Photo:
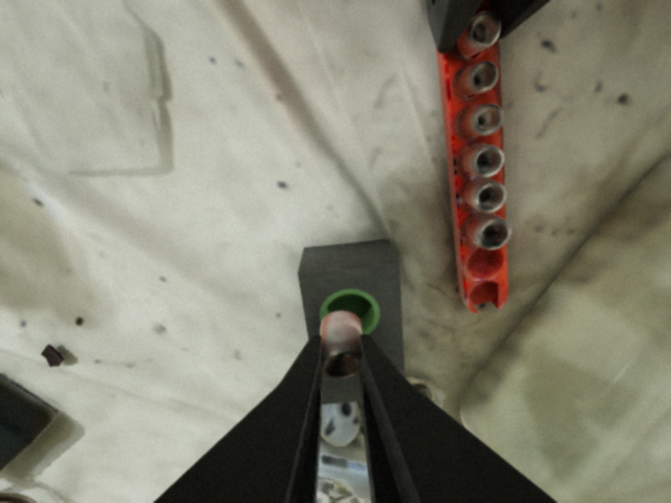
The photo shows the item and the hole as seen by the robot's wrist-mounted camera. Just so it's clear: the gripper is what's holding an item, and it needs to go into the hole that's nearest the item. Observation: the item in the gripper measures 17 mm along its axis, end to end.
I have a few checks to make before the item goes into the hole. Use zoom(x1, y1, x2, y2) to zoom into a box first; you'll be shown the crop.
zoom(270, 260, 420, 410)
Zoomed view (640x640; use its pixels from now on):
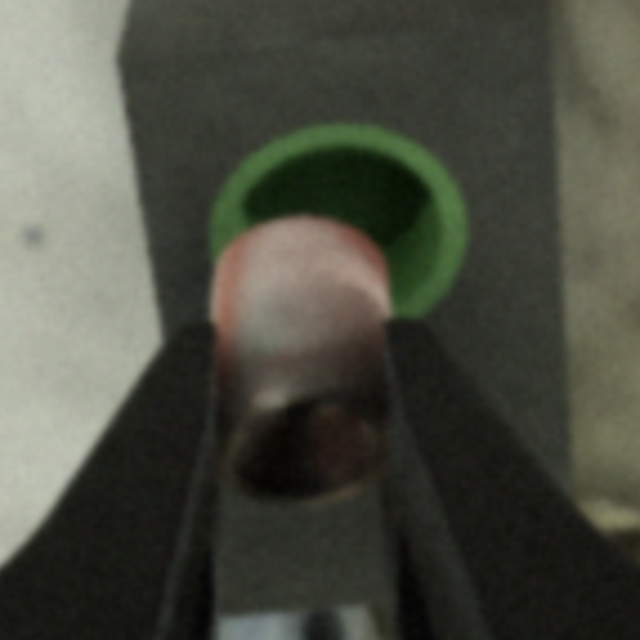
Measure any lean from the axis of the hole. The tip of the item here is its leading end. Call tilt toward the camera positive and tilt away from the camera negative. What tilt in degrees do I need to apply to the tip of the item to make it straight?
-13°
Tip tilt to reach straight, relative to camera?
13° away from the camera.
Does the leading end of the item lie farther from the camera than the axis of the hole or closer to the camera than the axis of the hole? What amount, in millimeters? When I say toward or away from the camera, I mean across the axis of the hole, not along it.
closer, 2.3 mm
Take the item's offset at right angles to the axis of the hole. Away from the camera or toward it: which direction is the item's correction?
Away from the camera.
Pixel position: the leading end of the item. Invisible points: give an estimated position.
[300, 280]
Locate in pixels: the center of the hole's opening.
[338, 236]
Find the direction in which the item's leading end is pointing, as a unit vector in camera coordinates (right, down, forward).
[-0.01, -0.54, 0.84]
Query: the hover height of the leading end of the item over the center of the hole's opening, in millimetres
10.3 mm
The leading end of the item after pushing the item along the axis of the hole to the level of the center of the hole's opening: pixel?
[298, 214]
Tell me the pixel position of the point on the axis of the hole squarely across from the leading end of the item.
[343, 302]
